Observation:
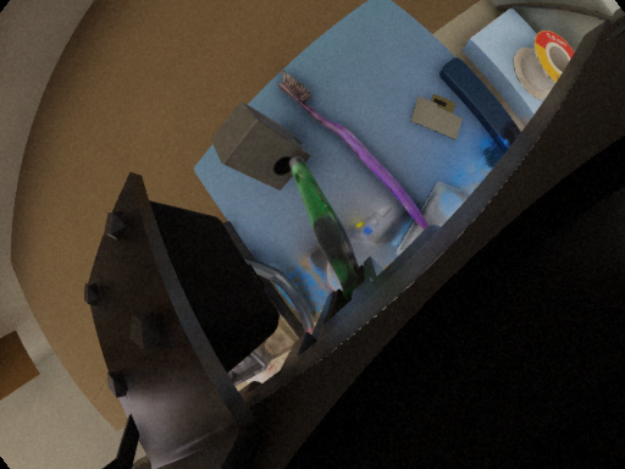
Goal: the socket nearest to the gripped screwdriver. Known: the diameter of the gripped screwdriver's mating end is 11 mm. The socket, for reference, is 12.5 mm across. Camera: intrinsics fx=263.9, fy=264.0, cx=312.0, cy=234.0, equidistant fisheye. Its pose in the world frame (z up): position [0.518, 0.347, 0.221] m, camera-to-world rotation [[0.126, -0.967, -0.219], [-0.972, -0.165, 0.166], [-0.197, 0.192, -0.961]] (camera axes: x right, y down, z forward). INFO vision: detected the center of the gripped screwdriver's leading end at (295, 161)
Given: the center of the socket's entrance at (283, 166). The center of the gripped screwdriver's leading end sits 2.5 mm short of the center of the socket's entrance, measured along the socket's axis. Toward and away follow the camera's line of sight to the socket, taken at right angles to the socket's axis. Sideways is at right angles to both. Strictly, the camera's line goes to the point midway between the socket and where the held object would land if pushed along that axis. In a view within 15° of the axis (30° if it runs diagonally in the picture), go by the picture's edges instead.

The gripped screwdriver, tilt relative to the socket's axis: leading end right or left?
Right
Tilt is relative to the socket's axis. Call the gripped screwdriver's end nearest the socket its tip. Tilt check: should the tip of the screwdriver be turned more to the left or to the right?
left
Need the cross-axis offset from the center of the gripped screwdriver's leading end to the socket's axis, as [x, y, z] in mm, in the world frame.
[-5.2, 5.3, 1.7]
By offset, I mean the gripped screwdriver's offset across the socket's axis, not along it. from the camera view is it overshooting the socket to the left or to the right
to the right
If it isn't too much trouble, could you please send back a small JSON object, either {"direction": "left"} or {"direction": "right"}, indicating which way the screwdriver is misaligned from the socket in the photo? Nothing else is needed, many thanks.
{"direction": "right"}
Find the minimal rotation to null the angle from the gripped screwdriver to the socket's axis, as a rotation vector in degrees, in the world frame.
[6, 1, 7]
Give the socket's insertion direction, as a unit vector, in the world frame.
[0.51, 0.68, -0.53]
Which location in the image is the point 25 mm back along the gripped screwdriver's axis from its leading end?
(308, 188)
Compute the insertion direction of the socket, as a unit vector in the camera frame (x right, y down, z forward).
[-0.49, -0.71, 0.51]
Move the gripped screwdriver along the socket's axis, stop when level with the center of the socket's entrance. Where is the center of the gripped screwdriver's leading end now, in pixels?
(293, 158)
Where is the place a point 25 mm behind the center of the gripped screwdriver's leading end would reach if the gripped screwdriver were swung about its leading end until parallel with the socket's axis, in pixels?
(315, 185)
